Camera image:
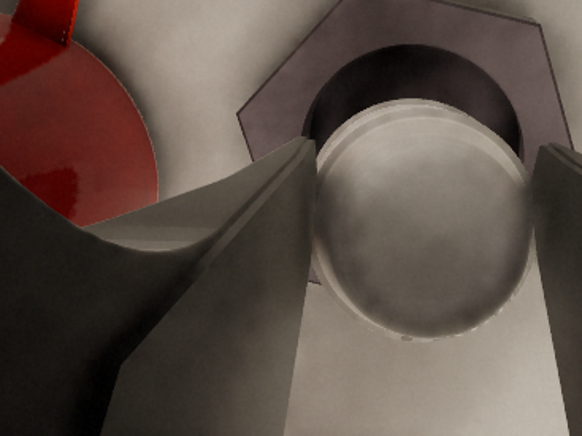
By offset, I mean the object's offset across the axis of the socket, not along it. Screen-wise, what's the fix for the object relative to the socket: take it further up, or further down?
Take it further up on the screen.
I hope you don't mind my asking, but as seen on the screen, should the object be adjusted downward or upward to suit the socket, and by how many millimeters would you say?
Upward, 8 mm
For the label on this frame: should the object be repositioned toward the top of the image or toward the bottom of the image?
Top
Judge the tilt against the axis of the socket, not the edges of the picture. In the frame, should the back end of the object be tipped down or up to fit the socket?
down
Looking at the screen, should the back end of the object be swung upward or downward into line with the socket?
downward
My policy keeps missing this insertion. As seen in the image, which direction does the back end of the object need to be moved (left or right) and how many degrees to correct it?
Left, 5 degrees
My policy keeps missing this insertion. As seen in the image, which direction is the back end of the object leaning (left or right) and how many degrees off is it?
Right, 5 degrees
